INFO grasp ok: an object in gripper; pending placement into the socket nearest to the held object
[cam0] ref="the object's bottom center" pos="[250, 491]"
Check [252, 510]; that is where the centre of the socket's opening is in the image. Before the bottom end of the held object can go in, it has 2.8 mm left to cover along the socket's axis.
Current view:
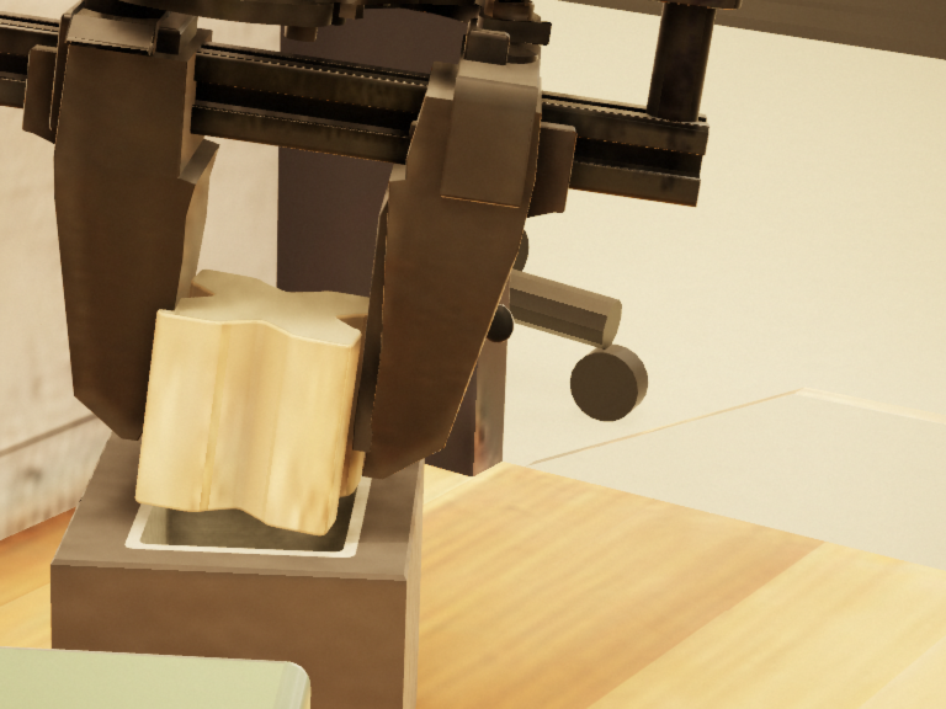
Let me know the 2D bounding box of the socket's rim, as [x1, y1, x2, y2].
[138, 470, 359, 553]
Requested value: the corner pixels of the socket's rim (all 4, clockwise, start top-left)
[166, 470], [359, 479], [344, 553], [138, 543]
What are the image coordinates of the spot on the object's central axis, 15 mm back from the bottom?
[265, 379]
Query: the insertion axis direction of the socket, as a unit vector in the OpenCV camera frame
[-0.04, 0.95, 0.31]
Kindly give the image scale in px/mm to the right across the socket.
7.8
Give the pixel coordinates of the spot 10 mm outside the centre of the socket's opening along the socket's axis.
[253, 437]
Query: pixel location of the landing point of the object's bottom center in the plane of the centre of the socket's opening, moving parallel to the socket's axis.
[250, 511]
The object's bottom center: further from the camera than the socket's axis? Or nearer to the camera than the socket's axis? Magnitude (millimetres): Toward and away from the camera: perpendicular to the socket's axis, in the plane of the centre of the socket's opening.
0 mm
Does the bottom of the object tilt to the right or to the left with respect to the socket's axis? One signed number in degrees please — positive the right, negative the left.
-6.4
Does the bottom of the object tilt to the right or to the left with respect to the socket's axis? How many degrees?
6.4° left
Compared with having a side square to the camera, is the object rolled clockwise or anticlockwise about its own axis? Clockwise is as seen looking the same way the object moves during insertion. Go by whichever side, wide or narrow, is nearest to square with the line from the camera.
clockwise
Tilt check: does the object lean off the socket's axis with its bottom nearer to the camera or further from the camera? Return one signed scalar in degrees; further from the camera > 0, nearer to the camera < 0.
-2.1
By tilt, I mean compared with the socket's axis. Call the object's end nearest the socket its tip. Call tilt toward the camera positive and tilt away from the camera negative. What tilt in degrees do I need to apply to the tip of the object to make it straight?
-2.1°
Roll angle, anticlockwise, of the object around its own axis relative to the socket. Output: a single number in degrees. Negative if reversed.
-6.5
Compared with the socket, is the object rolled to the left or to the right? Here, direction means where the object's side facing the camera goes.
left
